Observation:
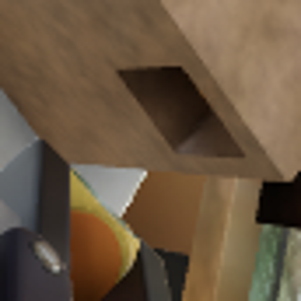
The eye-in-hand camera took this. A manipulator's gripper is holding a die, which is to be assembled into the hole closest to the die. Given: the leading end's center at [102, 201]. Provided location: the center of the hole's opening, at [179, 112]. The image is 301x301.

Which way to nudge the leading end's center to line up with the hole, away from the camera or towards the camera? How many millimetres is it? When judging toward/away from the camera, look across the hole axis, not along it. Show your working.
Leading end at [102, 201], hole at [179, 112]
Gap along the axis ≈ 19.1 mm
Pushed straight in, it lands at [171, 123]
Its miss has a component of 13.4 px away from the camera
Scale that way ≈ 2.51 px/mm
Offset = 13.4 / 2.51 = 5.3 mm
Answer: towards, 5.3 mm

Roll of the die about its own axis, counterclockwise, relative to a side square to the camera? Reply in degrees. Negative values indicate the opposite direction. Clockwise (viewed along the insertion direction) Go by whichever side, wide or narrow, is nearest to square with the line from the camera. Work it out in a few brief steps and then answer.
Across its leading end, its midline runs from [63, 161] to [139, 240]
Square to the camera, that would run from [62, 159] to [142, 244]
So it's rolled about 21° clockwise
Answer: -21

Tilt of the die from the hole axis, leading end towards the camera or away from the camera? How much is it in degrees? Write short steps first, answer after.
If it were straight, the die would be seen about 70° from end-on
It's seen about 93° from end-on
Its tail end leans 93 - 70 = 23° away from the camera, so its leading end points towards the camera
Answer: towards, 23°

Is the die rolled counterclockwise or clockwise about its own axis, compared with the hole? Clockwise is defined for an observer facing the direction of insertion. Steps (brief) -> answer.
Across its leading end, its midline runs from [63, 161] to [139, 240]
Matched to the hole, that would run from [65, 163] to [138, 238]
So it's rolled about 5° counterclockwise
Answer: counterclockwise

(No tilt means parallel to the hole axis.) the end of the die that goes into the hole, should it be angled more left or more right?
left

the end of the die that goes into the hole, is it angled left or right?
right

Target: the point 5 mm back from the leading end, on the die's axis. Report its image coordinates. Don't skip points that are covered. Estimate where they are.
[80, 222]

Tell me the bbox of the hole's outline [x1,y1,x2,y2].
[113, 66, 248, 159]

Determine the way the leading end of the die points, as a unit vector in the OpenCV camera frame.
[0.72, -0.68, 0.14]

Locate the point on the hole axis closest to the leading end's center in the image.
[109, 192]

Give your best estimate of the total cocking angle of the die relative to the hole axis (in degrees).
23°
